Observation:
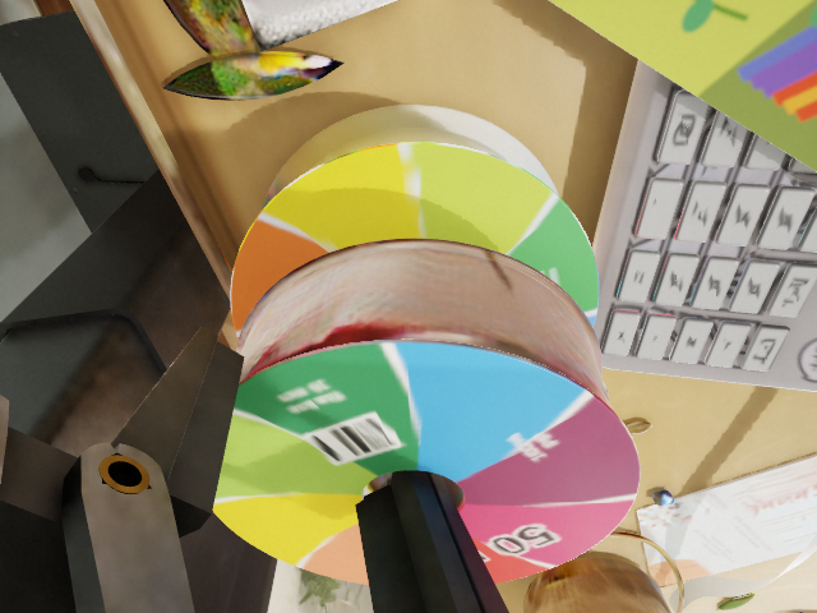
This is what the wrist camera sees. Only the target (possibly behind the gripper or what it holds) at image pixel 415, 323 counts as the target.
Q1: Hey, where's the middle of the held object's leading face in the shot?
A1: (416, 389)
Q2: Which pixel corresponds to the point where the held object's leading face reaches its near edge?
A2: (408, 237)
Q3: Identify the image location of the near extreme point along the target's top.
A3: (406, 142)
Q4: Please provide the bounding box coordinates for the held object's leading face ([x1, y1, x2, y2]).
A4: [236, 237, 600, 486]
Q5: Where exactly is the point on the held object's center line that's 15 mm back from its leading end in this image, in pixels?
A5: (415, 426)
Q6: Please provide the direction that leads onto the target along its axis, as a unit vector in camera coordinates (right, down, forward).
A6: [-0.02, -0.58, 0.82]
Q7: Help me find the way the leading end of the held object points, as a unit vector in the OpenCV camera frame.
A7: [0.04, -0.64, 0.77]
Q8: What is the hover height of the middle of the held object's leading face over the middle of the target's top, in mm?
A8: 23
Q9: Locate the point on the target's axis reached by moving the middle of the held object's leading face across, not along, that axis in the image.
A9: (417, 366)
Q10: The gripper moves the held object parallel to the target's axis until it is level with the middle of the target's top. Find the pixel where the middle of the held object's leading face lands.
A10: (414, 345)
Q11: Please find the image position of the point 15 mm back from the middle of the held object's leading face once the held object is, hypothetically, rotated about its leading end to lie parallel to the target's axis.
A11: (418, 423)
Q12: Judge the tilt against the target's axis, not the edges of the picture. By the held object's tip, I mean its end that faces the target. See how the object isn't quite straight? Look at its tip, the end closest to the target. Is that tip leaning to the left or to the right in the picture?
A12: Right
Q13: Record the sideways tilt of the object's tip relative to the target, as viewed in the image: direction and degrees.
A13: Right, 3°
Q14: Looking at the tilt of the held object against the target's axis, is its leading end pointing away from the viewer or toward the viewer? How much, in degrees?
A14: 4 deg toward
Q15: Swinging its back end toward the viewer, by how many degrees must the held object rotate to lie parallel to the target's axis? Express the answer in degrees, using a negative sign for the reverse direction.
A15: 4
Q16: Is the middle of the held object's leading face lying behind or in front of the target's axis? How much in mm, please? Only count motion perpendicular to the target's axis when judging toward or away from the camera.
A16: 10 mm behind
